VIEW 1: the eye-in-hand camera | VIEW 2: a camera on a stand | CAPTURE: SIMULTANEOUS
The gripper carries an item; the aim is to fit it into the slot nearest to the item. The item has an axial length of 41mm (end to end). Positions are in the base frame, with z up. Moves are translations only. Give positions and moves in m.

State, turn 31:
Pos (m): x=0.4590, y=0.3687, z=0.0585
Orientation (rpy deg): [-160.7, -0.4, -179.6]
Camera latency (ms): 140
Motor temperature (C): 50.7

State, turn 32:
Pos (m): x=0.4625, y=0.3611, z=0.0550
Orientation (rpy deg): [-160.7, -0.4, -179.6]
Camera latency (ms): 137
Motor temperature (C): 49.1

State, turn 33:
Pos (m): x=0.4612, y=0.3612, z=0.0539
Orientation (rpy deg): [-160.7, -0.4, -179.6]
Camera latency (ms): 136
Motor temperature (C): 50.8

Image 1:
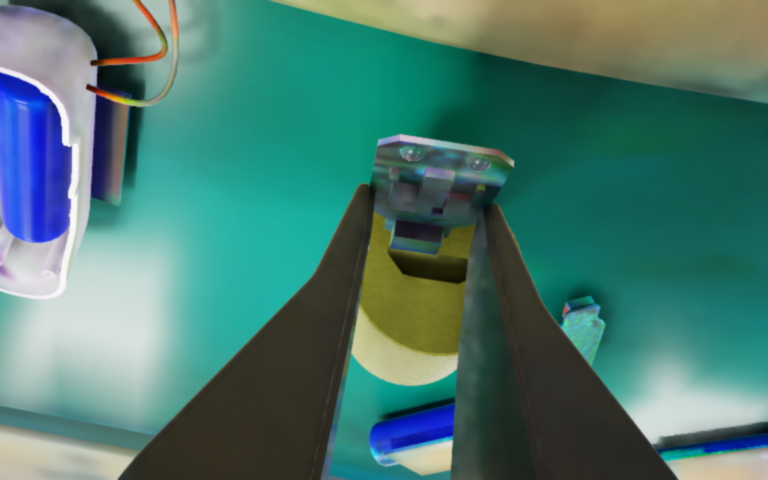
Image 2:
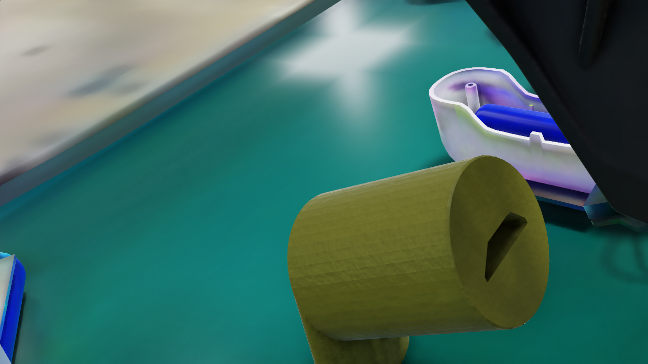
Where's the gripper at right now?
x=0.4612, y=0.3612, z=0.0539
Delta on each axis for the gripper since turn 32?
x=-0.0013, y=0.0001, z=-0.0011
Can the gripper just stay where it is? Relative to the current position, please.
x=0.0000, y=0.0000, z=0.0000
